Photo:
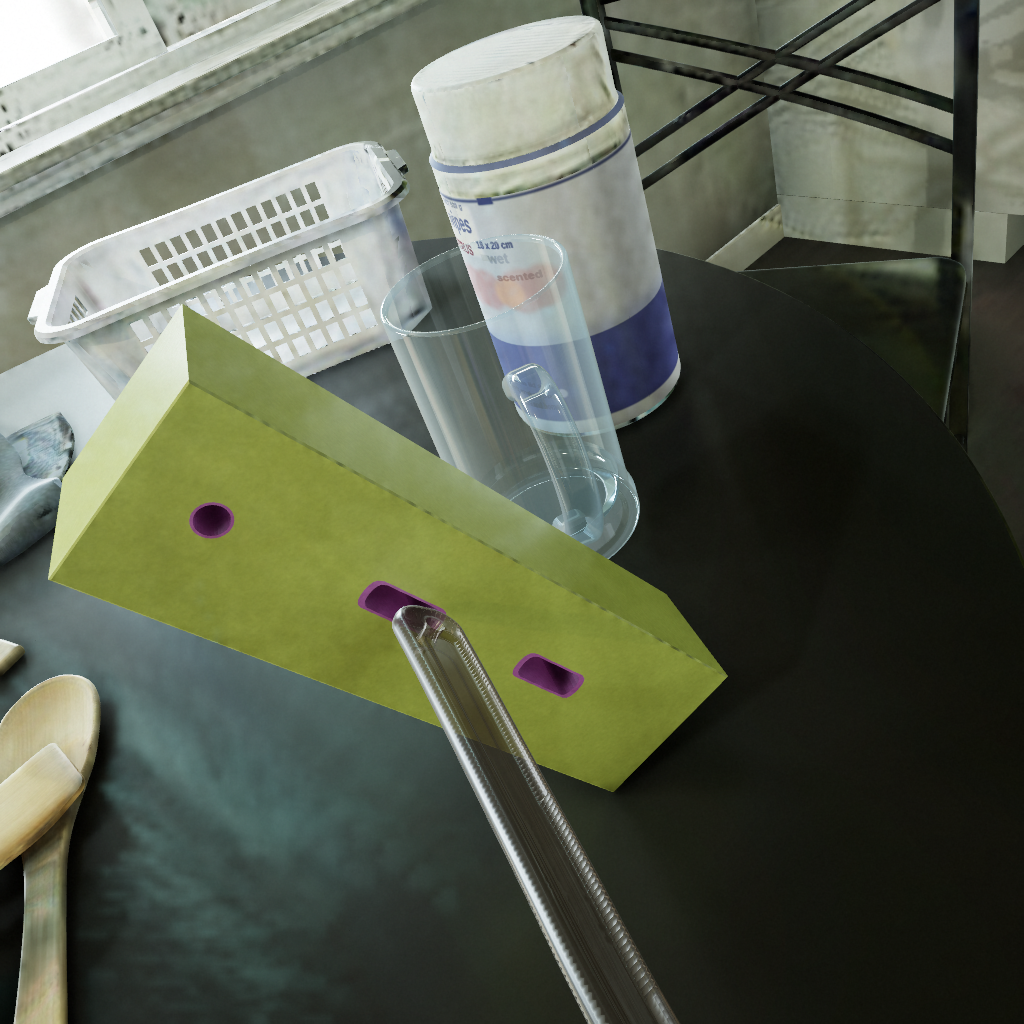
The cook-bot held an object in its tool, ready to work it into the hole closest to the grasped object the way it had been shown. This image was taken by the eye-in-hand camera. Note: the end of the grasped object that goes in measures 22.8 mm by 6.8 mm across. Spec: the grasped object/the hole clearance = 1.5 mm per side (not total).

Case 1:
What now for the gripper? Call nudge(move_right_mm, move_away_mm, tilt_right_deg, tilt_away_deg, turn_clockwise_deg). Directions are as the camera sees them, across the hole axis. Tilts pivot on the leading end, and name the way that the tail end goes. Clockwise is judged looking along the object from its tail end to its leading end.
nudge(-4.0, 0.1, -4, 1, 12)
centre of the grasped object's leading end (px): [418, 612]
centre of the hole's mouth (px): [403, 608]
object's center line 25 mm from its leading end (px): [445, 663]
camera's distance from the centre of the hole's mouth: 28.2 cm
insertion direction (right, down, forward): [-0.32, -0.53, 0.79]
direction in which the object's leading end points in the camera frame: [-0.38, -0.49, 0.78]
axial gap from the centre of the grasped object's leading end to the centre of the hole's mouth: 5 mm
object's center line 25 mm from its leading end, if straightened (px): [439, 667]
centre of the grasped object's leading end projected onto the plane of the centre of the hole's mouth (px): [415, 603]
